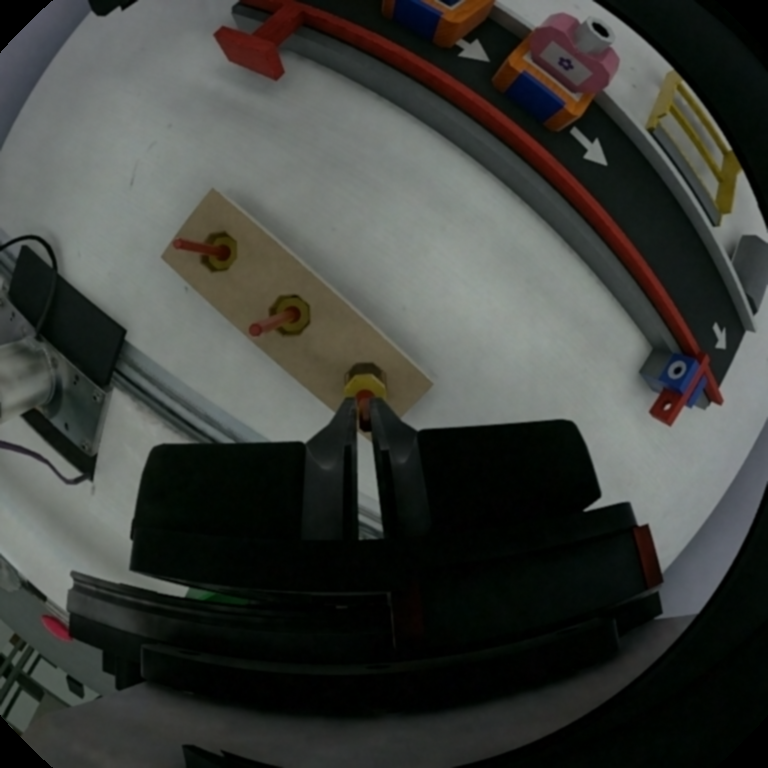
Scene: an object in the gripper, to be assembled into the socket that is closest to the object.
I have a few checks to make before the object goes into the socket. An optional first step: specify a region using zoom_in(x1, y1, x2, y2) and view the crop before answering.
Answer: zoom_in(300, 340, 420, 460)
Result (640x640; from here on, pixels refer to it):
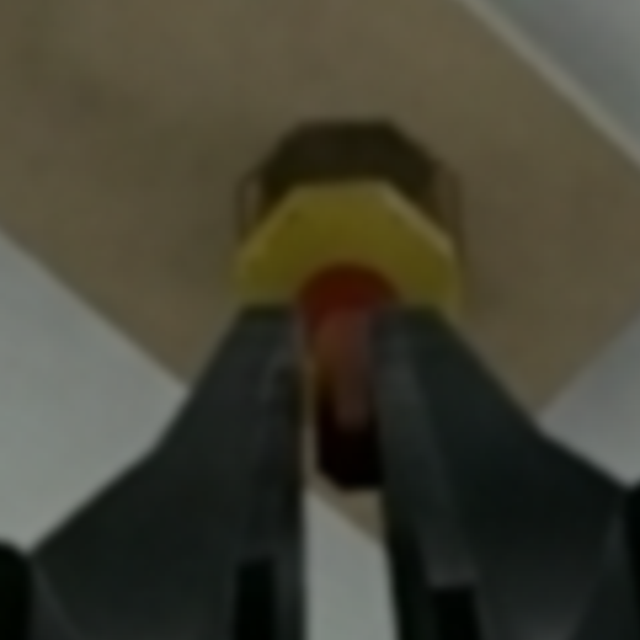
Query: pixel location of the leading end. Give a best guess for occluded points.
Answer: [344, 250]
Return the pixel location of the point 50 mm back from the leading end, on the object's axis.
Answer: [351, 378]
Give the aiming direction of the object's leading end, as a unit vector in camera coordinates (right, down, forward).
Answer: [-0.07, -0.21, 0.98]
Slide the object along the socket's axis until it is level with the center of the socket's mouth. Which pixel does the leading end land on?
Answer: [342, 220]
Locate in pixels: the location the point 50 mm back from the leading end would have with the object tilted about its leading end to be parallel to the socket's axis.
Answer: [353, 416]
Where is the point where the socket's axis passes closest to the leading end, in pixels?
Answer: [352, 255]
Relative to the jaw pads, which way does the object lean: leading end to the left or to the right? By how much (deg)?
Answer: 0°
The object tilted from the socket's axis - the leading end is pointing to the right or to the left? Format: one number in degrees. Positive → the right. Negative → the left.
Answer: 0
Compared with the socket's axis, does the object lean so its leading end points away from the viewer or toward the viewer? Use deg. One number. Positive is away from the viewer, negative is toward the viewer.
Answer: +4
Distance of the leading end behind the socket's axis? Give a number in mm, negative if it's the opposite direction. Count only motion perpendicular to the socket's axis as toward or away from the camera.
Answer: -0.7
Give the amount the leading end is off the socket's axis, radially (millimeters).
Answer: 1.1 mm
